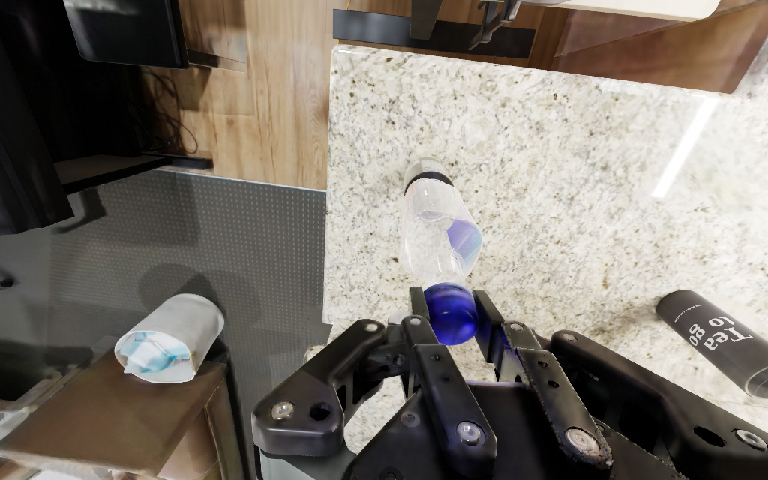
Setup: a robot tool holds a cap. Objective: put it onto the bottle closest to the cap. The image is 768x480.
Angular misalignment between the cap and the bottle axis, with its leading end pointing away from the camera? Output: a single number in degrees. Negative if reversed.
-9
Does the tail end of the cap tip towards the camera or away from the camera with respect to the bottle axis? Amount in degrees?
9° away
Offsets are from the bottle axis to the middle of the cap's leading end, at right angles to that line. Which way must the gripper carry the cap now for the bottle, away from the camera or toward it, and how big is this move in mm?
Away from the camera, 12.4 mm.
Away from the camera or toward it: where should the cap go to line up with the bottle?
Away from it
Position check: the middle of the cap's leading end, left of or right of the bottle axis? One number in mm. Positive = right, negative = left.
-2.6
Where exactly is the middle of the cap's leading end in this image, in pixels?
x=445, y=301
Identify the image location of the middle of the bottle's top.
x=446, y=284
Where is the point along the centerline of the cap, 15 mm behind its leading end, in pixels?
x=449, y=322
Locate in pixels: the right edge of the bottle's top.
x=465, y=281
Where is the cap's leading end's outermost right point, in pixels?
x=473, y=297
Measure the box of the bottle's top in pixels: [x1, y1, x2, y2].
[427, 268, 465, 299]
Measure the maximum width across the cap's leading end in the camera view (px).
55
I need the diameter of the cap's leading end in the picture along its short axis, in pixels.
38
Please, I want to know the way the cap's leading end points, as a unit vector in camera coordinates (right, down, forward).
[0.04, -0.57, 0.82]
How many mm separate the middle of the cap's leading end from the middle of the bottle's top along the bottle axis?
34.1 mm
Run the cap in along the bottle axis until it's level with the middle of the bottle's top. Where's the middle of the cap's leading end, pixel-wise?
x=439, y=269
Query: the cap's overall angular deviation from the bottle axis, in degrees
9
